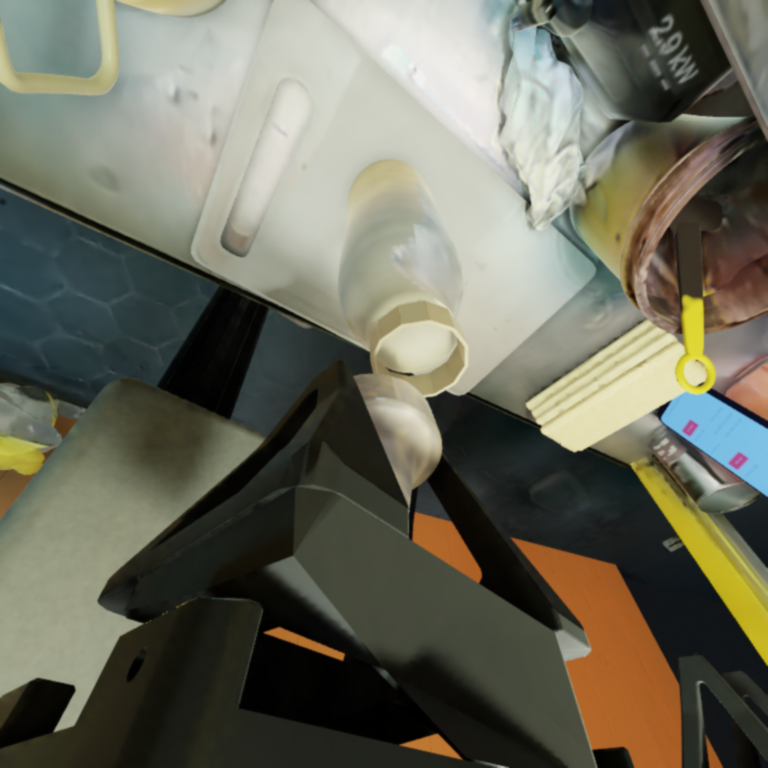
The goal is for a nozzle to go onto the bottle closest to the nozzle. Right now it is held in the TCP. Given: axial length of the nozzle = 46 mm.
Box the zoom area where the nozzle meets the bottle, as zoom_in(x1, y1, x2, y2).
zoom_in(200, 280, 510, 590)
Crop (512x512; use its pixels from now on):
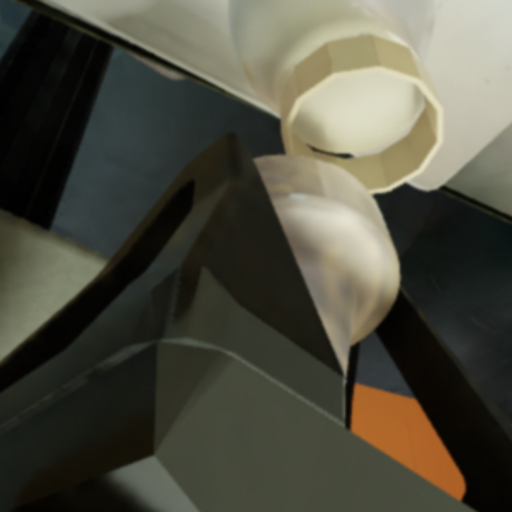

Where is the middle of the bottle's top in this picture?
(363, 137)

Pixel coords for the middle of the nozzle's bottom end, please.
(285, 236)

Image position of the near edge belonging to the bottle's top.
(359, 67)

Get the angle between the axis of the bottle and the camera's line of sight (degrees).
39

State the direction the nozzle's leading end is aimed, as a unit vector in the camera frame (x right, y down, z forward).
[-0.09, -0.52, 0.85]

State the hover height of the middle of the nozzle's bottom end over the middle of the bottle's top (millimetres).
22.2

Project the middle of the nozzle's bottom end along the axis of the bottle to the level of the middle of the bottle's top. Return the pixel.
(282, 169)

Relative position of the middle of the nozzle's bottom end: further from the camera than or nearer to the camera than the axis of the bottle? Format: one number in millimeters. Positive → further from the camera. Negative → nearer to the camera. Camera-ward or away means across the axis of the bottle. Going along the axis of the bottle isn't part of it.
7.0

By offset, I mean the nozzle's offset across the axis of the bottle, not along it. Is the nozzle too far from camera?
Yes

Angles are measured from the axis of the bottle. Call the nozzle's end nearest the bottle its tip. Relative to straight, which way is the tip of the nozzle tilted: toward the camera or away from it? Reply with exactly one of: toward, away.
away

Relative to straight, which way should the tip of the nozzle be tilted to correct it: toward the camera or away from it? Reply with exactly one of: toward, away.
toward

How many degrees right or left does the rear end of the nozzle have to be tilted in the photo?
3° left.
